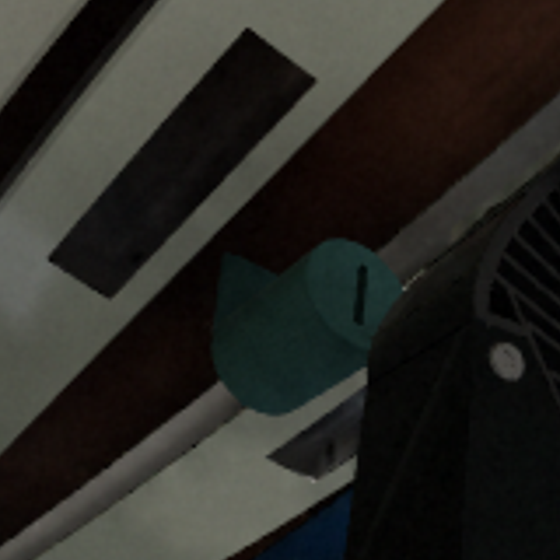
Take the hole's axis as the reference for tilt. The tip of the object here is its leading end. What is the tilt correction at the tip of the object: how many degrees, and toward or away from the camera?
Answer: 12° toward the camera
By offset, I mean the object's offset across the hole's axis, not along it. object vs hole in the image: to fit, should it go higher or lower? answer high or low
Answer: high
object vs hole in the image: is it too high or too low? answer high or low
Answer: low
